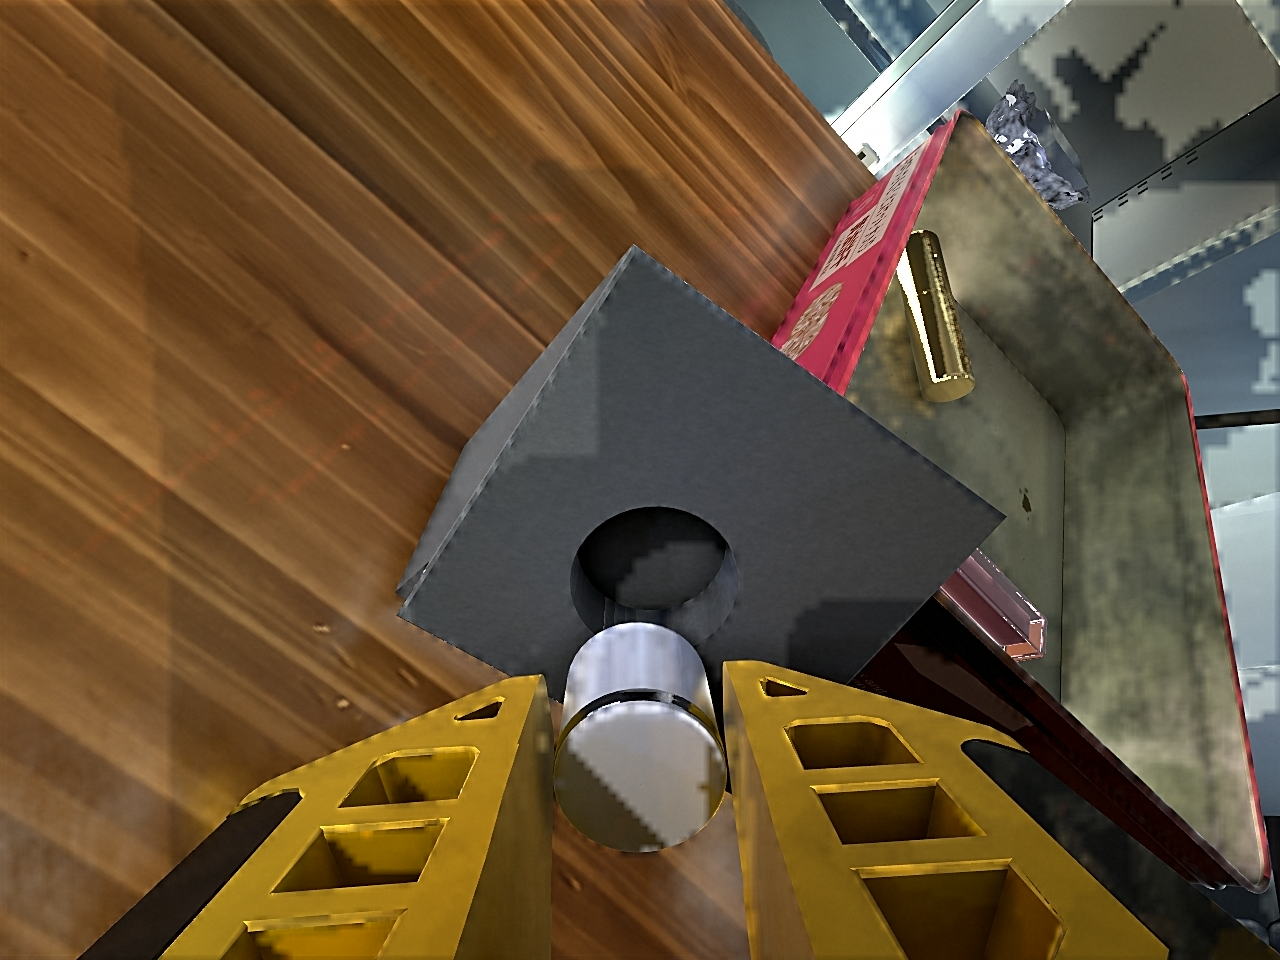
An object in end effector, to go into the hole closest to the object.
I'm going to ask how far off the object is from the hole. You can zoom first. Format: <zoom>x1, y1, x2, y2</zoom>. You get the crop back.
<zoom>380, 450, 850, 920</zoom>
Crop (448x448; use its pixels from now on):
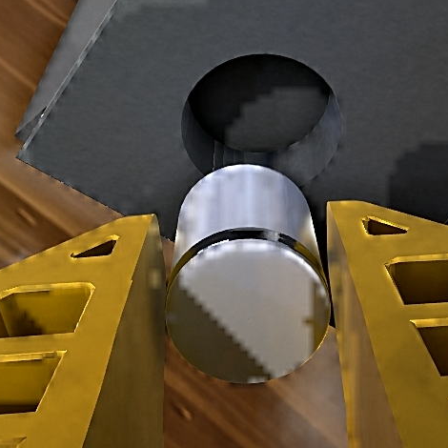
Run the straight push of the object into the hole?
Not yet. Swing the object's back end 5° away from the camera, pivoting on its leading end. Shift the object 3.3 mm right and 15.8 mm towards the camera. Then guide it straight in.
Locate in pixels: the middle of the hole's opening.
[261, 127]
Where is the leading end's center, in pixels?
[244, 222]
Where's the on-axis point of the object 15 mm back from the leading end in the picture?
[246, 282]
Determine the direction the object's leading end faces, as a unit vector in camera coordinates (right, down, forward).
[-0.03, -0.26, 0.96]
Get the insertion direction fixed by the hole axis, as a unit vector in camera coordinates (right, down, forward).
[-0.02, -0.35, 0.94]
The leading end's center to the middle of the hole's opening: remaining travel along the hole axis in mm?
2.7 mm
